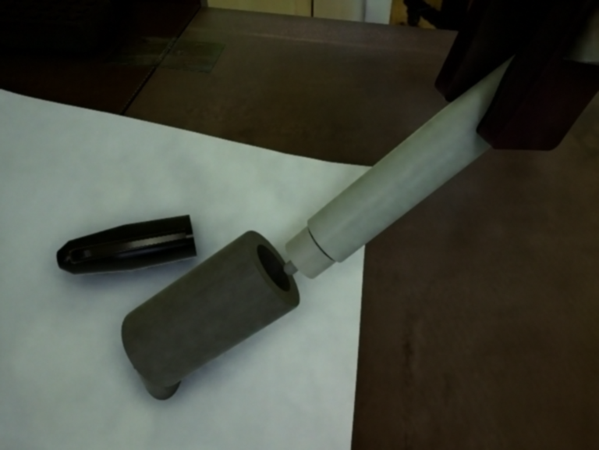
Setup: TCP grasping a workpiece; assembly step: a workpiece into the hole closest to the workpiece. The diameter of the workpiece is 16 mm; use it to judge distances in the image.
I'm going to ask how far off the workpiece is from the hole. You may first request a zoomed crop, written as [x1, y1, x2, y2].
[230, 120, 480, 370]
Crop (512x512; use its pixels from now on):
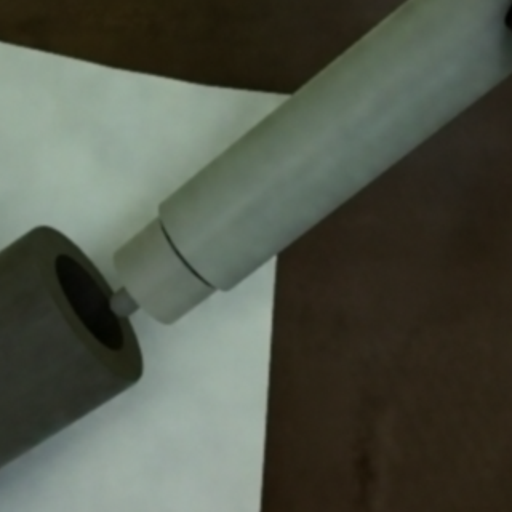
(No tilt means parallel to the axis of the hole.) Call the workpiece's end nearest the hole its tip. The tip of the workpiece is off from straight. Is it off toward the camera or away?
away
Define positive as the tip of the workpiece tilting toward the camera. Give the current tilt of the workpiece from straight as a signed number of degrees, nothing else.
-6
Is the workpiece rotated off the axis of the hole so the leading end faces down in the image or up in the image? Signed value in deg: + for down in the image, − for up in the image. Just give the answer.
5
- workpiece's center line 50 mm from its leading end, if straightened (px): (405, 120)
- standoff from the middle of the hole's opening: 1.6 mm
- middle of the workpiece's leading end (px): (113, 311)
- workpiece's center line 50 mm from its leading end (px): (387, 95)
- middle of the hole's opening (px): (90, 301)
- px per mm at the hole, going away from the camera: 2.1
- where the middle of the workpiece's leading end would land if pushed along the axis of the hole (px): (105, 316)
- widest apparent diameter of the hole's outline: 113 px
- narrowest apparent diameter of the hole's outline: 34 px
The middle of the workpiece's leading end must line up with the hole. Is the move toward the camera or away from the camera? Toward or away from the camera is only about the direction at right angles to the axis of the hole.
toward
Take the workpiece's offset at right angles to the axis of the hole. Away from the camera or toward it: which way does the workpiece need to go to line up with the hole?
toward
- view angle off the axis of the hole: 72 degrees
